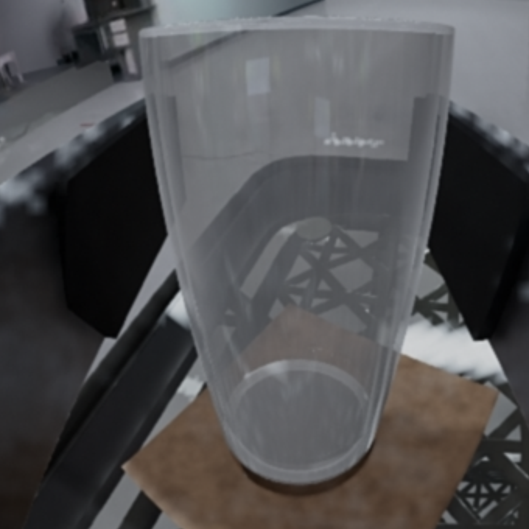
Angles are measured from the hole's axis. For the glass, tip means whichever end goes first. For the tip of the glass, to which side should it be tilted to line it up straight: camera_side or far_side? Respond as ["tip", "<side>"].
["tip", "far_side"]

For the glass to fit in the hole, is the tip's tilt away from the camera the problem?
No

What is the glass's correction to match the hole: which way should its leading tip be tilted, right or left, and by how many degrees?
Right, 8 degrees

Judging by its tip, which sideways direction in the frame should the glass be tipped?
Right

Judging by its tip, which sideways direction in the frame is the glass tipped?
Left
